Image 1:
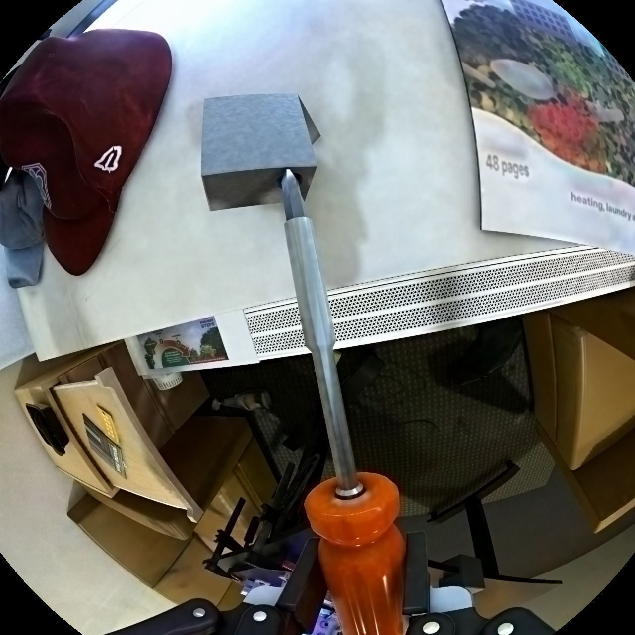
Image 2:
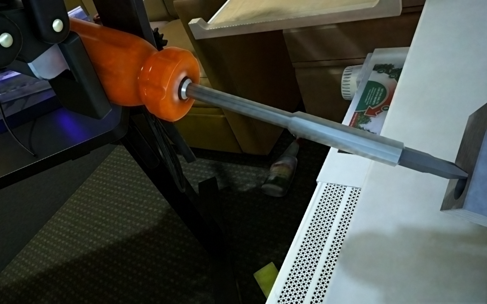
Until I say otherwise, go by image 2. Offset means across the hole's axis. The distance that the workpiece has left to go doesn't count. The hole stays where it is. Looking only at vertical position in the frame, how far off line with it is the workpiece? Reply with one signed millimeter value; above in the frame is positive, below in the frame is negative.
+4 mm
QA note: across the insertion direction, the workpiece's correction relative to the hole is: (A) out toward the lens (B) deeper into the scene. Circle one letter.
B
